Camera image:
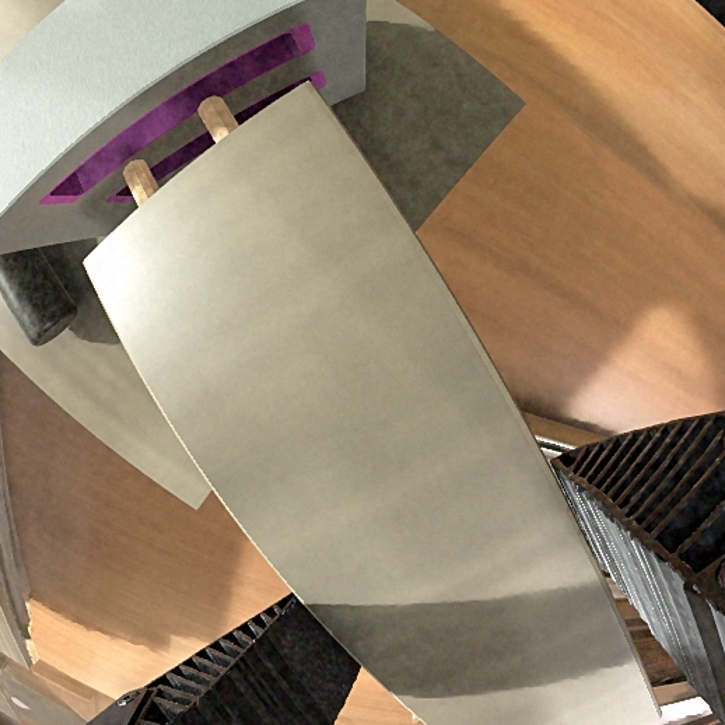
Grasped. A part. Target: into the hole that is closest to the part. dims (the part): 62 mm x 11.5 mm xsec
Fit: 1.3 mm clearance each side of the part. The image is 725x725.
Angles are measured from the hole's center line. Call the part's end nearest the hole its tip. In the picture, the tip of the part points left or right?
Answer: left

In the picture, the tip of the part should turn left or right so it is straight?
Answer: right

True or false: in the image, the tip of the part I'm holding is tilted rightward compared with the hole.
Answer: False

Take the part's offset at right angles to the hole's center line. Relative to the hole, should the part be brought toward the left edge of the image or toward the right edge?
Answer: It should be brought toward the right edge.

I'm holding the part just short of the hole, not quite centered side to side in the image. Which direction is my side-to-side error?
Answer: Leftward.

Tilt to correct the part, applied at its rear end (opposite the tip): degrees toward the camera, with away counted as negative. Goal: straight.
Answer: -13°

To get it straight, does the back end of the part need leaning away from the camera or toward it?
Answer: Away from the camera

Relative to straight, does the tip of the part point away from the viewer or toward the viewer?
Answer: away
